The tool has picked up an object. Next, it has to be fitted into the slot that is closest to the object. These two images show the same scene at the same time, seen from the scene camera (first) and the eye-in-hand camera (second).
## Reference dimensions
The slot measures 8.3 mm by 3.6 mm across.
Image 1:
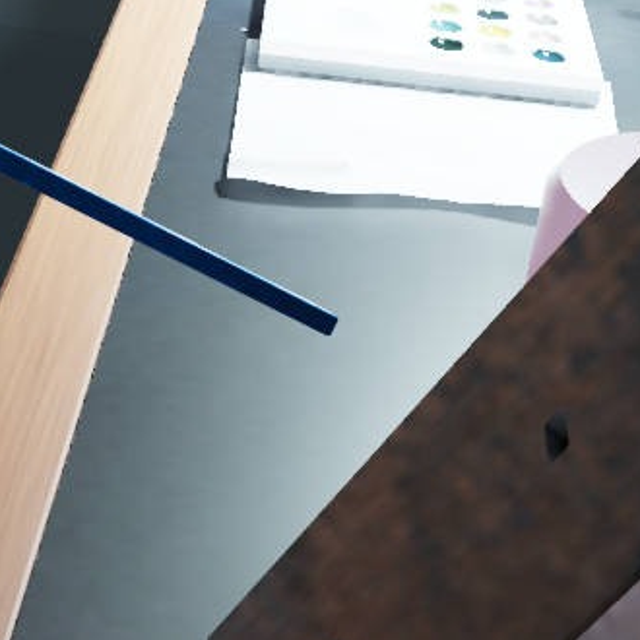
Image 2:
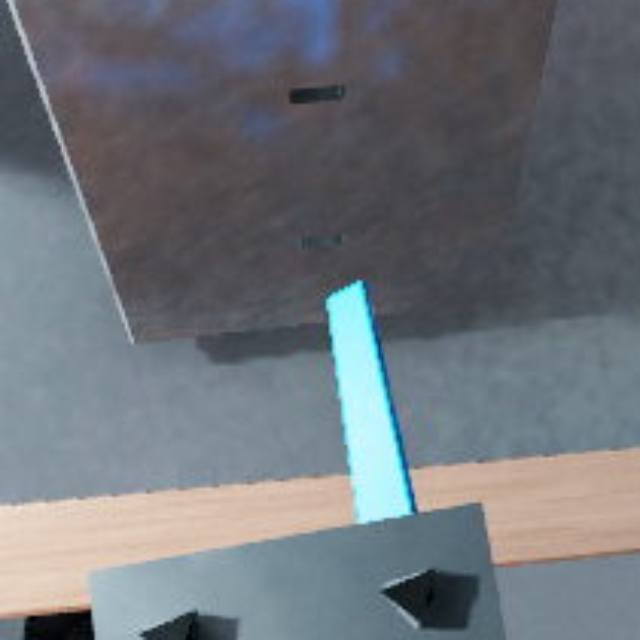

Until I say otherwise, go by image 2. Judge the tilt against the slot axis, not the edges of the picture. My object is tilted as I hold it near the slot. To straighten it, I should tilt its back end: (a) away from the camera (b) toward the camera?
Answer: b
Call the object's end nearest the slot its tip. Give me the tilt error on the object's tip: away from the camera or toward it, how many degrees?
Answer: Toward the camera, 5.7°
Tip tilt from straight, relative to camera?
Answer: 5.7° toward the camera.
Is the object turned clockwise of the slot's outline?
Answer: No.
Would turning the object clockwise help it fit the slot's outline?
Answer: Yes.
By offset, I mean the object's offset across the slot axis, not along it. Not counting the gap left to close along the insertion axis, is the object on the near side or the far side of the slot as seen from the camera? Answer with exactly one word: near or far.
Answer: far
